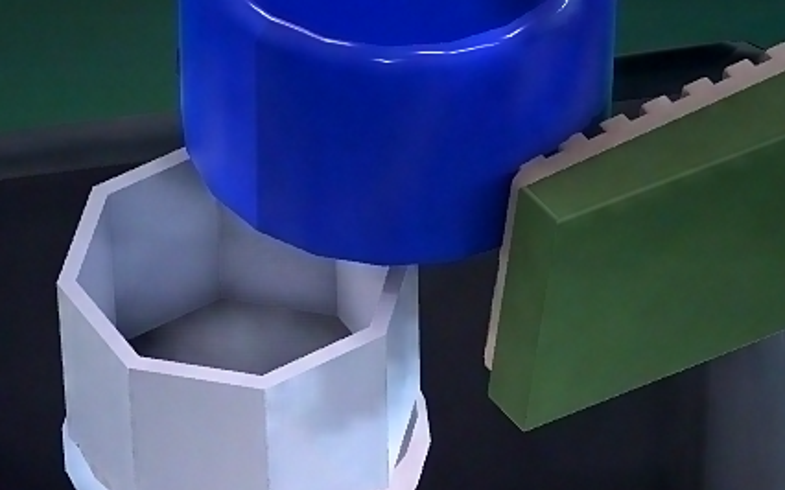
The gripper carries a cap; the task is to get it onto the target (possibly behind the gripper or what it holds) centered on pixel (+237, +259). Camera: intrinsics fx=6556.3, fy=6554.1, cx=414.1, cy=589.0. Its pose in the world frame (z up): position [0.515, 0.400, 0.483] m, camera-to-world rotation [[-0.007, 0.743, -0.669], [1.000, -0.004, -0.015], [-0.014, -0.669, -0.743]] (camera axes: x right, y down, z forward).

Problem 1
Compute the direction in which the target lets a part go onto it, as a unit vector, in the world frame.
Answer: [0.00, 0.00, -1.00]

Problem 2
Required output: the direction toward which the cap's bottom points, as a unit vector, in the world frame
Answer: [0.00, -0.02, -1.00]

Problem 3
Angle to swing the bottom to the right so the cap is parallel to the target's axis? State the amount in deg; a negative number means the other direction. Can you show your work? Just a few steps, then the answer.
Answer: Bottom at [395, 113]
10 mm back along its center line: [396, 22]
If it were straight, that would be at [393, 22]
The difference has a component of 3.2 px to the right
At about 12.7 px/mm, that's 3.2 / 12.7 = 0.3 mm
Its upper end leans asin(0.3 / 10) = 2° that way, so its bottom points to the left
So: 2

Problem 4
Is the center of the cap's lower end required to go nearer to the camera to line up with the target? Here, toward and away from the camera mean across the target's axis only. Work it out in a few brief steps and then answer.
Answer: Bottom at [395, 113], target at [237, 259]
Gap along the axis ≈ 7.8 mm
Pushed straight on, it lands at [397, 183]
Its miss has a component of 70.3 px further from the camera
Scale that way ≈ 8.78 px/mm
Offset = 70.3 / 8.78 = 8.0 mm
So: Yes

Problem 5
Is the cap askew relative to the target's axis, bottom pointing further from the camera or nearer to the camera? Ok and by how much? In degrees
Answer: 0 degrees

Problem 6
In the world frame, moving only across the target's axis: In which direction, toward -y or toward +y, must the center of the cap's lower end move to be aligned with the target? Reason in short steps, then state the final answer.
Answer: Move to the right ≈ -13.0 mm, along [-0.04, 1.00, 0.00]
Move further from the camera ≈ -8.0 mm, along [-1.00, -0.04, 0.00]
y: -13.0 × 1.0 + -8.0 × -0.04 = -12.7 mm
So: -y

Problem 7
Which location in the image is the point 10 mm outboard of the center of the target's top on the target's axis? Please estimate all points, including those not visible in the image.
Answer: [233, 169]

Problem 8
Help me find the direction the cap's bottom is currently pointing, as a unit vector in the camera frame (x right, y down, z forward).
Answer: [-0.01, 0.67, 0.74]

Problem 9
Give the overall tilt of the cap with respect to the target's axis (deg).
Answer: 1

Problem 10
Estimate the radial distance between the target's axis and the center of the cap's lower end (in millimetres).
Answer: 15.3
